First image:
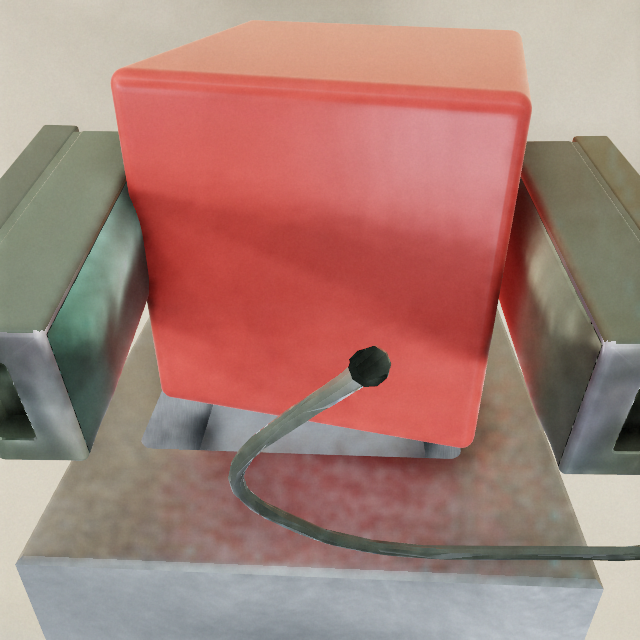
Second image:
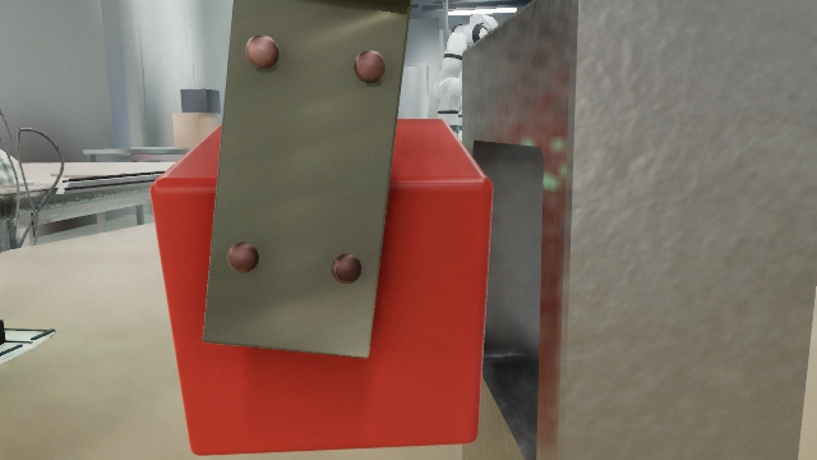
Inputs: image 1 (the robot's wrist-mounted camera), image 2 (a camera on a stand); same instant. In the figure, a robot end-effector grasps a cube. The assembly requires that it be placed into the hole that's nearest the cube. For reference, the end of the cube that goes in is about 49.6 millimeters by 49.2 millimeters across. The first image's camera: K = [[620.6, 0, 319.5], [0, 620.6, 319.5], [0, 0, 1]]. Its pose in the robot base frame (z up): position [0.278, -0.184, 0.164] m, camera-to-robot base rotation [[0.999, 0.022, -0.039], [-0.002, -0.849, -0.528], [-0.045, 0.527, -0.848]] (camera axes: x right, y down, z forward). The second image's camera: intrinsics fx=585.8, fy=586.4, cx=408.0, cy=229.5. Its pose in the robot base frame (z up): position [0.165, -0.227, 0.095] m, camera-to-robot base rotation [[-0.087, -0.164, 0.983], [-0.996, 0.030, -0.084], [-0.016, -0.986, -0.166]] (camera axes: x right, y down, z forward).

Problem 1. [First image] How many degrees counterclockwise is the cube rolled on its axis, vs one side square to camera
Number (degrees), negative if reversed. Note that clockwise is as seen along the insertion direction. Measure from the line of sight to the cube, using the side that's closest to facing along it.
-12
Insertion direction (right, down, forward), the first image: [0.00, 0.85, 0.53]
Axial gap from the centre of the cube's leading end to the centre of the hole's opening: 6.0 mm
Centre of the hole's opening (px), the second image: (498, 279)
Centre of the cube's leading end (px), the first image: (341, 339)

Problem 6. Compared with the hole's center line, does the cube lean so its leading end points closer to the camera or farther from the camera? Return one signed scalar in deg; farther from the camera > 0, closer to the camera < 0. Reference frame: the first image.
0
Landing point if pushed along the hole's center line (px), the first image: (341, 365)

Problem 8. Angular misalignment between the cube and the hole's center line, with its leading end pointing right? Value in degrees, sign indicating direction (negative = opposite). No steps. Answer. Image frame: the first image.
0
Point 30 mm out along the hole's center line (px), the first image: (306, 212)
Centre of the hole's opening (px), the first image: (308, 358)
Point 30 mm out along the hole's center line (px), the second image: (340, 284)
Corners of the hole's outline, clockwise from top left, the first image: (204, 290), (429, 295), (462, 459), (137, 448)

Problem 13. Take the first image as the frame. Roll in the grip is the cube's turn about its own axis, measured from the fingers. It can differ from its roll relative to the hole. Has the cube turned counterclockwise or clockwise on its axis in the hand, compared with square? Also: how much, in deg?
Clockwise, 13°

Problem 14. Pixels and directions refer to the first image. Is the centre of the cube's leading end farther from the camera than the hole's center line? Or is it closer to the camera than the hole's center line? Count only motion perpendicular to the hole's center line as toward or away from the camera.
Closer

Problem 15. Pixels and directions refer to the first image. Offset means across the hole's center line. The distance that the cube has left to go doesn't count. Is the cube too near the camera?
Yes
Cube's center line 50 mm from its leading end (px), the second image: (206, 270)
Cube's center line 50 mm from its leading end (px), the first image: (348, 45)
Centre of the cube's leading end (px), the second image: (462, 263)

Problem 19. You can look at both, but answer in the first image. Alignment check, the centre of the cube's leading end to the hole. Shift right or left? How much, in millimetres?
Left, 6.2 mm

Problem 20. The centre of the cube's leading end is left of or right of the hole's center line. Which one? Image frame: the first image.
Right
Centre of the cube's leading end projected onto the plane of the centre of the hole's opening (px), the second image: (491, 261)

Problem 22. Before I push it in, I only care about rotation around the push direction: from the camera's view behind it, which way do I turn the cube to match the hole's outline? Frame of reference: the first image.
Counterclockwise

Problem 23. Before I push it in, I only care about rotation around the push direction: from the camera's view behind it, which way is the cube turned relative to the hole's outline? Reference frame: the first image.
Clockwise
